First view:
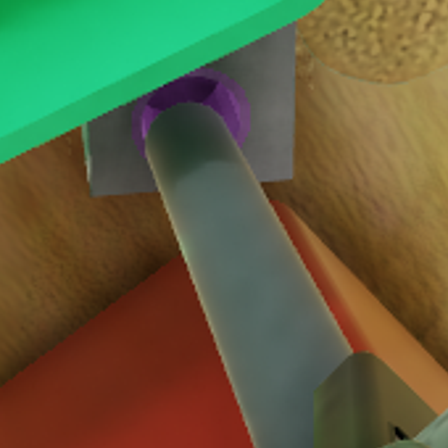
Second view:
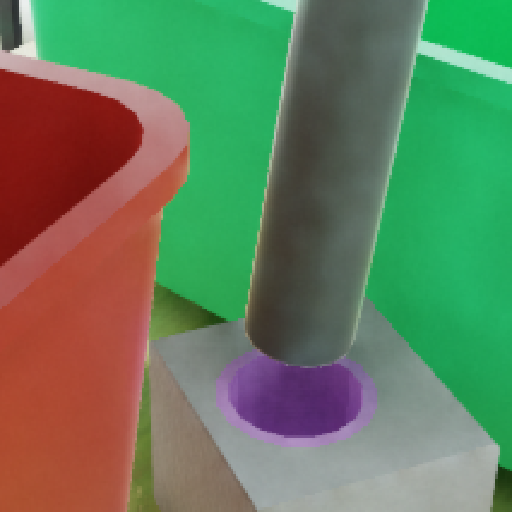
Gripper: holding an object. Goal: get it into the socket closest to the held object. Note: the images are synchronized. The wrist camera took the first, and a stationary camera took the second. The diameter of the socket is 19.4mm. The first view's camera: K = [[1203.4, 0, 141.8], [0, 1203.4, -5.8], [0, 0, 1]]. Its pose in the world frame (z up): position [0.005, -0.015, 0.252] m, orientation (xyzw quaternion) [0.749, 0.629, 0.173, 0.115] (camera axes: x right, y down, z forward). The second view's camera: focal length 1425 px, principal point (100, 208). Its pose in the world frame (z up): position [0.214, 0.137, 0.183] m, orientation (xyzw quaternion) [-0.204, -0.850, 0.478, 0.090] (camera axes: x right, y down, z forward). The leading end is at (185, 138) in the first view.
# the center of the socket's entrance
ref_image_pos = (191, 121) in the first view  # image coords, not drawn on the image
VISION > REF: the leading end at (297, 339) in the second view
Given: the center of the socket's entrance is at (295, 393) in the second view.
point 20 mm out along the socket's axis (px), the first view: (208, 176)
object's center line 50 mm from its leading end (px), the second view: (357, 23)
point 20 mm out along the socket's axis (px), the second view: (300, 280)
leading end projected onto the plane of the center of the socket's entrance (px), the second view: (295, 381)
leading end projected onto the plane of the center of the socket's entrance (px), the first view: (179, 117)

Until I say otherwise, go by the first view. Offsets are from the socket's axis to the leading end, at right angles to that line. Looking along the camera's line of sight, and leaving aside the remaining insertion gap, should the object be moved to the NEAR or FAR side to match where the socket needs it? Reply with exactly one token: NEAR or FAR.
FAR

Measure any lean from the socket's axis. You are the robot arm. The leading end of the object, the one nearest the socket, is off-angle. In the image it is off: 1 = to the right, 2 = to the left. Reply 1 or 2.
2

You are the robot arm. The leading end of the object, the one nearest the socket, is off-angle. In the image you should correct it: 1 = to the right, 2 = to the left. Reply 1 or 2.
1

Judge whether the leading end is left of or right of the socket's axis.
left

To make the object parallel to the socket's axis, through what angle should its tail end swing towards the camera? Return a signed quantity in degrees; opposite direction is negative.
-6

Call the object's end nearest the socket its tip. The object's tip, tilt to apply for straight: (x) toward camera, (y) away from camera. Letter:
x

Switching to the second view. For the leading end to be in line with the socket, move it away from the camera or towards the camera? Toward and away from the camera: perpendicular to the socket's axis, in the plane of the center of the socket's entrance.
towards

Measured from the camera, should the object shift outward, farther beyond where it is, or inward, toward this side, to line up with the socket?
Inward

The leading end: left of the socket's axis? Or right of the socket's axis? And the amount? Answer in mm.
0 mm
